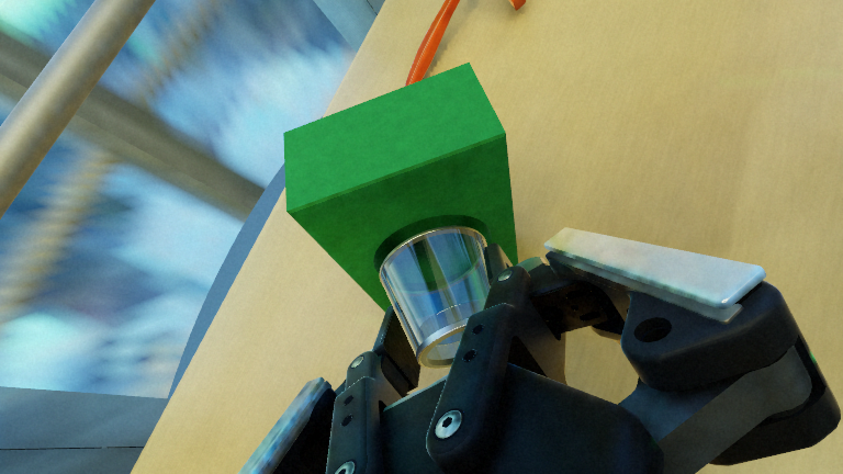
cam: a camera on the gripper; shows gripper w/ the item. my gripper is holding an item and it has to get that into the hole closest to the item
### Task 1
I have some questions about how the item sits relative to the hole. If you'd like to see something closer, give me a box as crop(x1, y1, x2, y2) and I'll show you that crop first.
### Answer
crop(320, 160, 520, 360)
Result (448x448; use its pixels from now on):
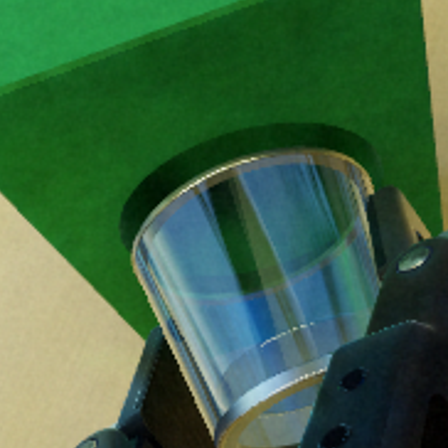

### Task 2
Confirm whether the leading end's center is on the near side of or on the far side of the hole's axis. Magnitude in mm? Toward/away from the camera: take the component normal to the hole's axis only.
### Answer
Far side, 0.3 mm

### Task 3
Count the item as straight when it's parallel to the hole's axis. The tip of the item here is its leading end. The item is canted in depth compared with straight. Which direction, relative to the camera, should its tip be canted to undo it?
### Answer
Toward the camera

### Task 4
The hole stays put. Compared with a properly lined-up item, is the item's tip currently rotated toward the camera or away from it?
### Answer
The tip is rotated 3° away from the camera.

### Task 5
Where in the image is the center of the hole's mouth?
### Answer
(253, 208)

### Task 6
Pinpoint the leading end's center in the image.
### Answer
(253, 230)

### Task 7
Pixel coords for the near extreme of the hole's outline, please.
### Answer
(231, 131)

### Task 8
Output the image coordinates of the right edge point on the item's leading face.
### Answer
(371, 187)

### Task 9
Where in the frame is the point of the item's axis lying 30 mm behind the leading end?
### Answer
(306, 364)

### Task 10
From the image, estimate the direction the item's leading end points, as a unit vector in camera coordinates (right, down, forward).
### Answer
[-0.29, -0.75, 0.59]

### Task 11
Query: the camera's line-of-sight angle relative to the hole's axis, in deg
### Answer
59 deg

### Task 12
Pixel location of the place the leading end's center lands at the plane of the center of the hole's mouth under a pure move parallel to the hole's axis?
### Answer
(248, 210)

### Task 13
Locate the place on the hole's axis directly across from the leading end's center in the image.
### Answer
(258, 227)

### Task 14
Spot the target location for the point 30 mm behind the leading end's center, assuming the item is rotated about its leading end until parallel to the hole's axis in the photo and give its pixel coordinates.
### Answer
(294, 372)
